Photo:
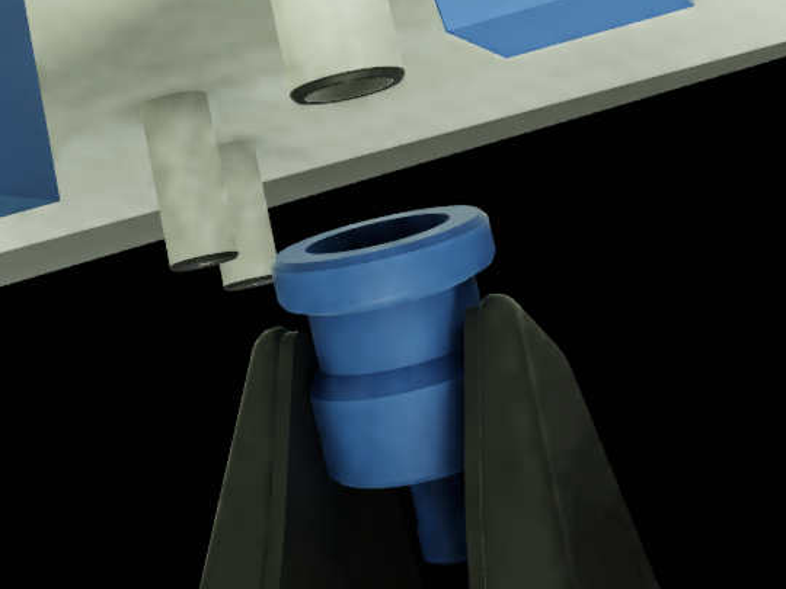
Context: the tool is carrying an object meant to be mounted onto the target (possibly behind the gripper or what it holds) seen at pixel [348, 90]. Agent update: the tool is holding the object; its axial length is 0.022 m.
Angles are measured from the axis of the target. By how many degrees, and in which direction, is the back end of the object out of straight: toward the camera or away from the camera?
15°, away from the camera

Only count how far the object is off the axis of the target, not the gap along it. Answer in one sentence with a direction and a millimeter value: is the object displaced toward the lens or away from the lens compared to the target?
It is displaced 8.6 mm toward the lens.

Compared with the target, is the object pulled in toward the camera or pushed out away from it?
Pulled in

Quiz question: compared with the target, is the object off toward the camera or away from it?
Toward it
